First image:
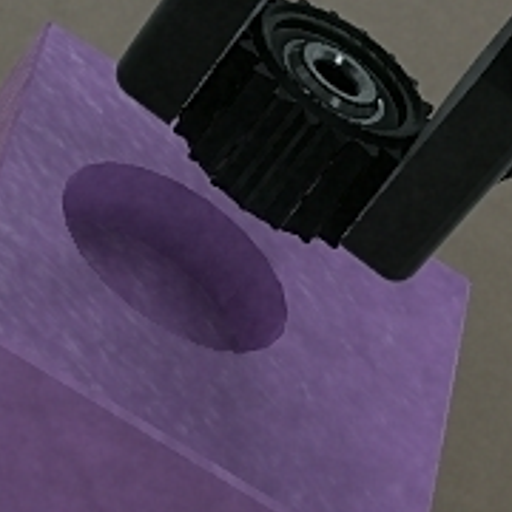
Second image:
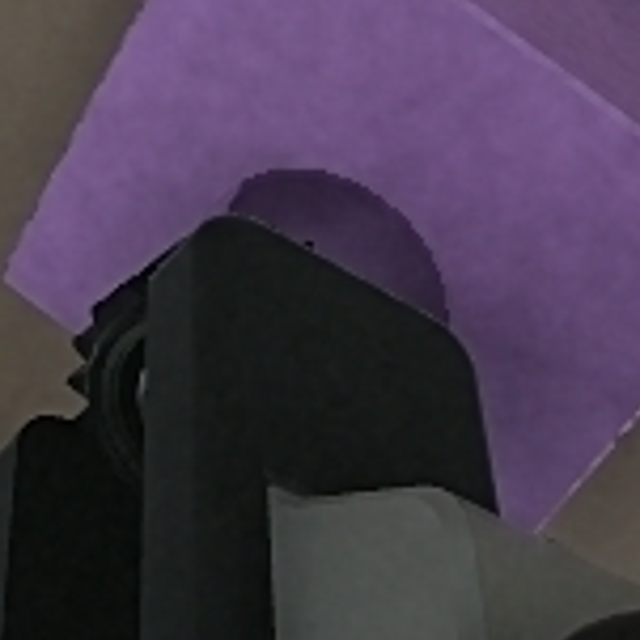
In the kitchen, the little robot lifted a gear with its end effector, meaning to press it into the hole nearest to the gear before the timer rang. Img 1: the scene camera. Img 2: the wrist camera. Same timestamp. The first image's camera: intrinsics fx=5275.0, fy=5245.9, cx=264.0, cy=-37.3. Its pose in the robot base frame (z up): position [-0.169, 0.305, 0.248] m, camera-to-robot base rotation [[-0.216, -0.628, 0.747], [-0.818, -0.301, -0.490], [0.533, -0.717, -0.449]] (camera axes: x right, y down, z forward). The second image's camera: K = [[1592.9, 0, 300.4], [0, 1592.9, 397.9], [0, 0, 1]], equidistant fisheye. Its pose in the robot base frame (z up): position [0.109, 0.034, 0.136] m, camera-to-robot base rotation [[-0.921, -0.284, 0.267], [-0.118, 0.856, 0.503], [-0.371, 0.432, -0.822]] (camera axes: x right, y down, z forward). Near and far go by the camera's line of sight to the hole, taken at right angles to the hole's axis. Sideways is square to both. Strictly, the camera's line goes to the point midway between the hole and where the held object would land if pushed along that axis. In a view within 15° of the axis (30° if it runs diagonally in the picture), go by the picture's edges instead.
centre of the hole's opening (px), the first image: [175, 256]
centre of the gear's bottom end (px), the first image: [266, 168]
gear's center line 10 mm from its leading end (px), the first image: [333, 81]
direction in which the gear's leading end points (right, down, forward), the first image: [-0.54, 0.72, 0.43]
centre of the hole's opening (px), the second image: [312, 303]
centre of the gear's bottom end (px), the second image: [265, 352]
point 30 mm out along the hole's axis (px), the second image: [136, 488]
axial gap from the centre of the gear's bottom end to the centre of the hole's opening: 1.17 cm
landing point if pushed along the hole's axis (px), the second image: [324, 290]
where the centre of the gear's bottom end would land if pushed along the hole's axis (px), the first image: [190, 267]
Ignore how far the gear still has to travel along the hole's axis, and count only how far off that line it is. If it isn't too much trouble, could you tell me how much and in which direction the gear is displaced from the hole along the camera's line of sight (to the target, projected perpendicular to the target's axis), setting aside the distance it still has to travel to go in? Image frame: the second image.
1.6 mm toward the camera
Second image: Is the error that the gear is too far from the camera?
No
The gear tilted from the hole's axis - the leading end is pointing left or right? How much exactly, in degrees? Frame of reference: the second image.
right, 1°
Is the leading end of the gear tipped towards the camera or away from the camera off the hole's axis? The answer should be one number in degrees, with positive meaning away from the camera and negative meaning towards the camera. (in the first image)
-1
